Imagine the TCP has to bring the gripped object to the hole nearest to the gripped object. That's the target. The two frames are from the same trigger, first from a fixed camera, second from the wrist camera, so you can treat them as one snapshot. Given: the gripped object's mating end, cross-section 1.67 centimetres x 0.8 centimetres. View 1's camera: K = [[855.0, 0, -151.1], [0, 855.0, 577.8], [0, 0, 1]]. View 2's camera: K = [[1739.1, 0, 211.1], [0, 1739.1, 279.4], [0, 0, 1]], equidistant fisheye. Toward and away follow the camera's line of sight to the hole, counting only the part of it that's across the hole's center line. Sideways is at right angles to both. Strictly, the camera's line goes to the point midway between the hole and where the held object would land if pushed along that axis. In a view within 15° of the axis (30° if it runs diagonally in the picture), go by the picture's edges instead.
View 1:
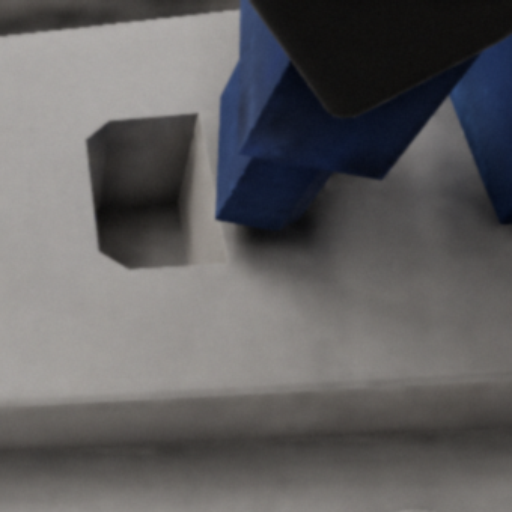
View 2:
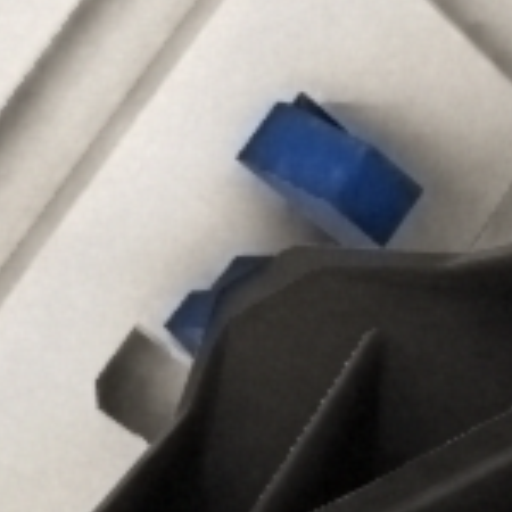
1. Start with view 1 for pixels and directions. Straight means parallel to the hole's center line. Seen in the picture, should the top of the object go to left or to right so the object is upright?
left

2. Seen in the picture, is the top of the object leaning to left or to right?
right

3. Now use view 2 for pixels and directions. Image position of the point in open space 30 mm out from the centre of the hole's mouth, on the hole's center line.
(283, 463)

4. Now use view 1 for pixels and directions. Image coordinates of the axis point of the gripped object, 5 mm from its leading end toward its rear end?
(285, 117)

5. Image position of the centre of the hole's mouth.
(152, 188)

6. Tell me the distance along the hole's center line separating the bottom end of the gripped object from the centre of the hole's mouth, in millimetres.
2.3

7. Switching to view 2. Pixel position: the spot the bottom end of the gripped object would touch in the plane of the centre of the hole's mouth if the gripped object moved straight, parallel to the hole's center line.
(214, 343)

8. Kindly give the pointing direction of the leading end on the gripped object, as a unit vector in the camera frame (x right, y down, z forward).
[-0.55, 0.00, 0.84]

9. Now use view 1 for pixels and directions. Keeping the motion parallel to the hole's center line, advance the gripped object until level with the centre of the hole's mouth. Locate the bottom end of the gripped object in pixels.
(251, 183)

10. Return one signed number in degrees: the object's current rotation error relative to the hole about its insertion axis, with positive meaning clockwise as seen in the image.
9.5

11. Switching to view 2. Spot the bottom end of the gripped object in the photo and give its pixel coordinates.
(222, 347)

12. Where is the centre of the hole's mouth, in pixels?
(169, 402)

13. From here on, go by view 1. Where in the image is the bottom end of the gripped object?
(258, 163)
